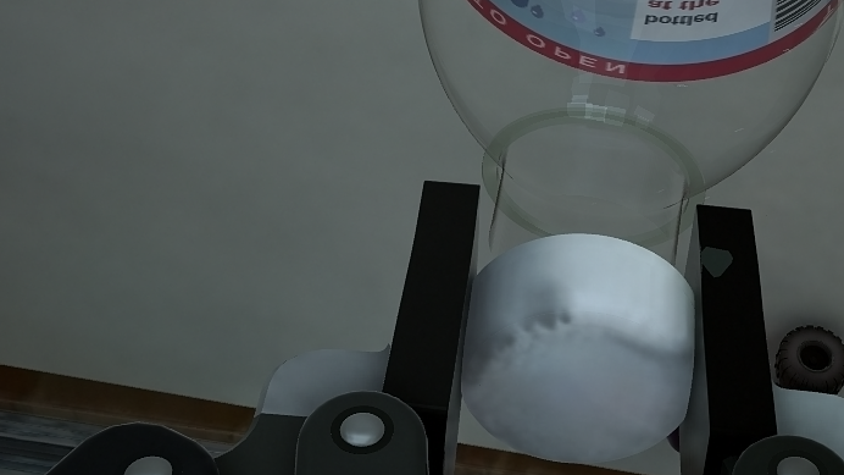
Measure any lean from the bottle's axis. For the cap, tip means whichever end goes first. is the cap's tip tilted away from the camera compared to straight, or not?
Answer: yes

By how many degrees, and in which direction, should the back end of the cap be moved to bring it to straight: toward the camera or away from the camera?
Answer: 12°, away from the camera

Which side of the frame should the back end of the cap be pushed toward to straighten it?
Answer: Left

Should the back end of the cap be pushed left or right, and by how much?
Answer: Left, 5°

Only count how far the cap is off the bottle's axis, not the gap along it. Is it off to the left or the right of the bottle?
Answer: right

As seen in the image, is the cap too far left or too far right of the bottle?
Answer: Too far right

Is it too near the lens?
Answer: No

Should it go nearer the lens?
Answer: Yes
